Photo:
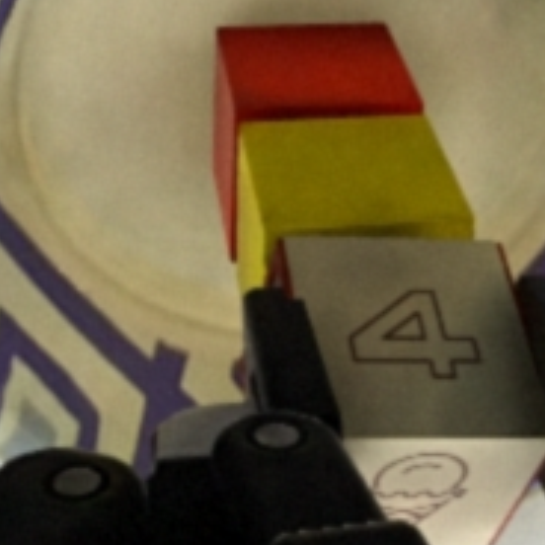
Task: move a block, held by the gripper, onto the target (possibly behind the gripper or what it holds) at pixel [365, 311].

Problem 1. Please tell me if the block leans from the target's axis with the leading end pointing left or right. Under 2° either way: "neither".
right
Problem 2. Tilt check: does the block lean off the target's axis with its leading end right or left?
right
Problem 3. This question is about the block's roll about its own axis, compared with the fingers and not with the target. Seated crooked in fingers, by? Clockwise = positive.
+8°
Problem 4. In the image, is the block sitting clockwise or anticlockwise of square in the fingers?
clockwise
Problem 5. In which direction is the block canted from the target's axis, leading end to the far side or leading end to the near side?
near side
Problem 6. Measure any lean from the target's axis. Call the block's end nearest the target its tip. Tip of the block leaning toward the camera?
Yes
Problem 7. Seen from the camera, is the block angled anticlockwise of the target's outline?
No
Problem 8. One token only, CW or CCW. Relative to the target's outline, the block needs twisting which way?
CCW
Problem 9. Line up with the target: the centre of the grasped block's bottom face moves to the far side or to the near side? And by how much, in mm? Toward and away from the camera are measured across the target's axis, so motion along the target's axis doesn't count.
6 mm to the far side
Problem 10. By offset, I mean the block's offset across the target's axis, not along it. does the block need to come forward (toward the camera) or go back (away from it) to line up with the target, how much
back, 6 mm
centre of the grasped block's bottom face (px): (364, 302)
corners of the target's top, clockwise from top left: (263, 231), (478, 218), (459, 384), (260, 398)
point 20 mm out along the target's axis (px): (396, 409)
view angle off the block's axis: 55°
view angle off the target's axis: 40°
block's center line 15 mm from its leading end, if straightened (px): (387, 377)
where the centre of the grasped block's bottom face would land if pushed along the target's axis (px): (356, 277)
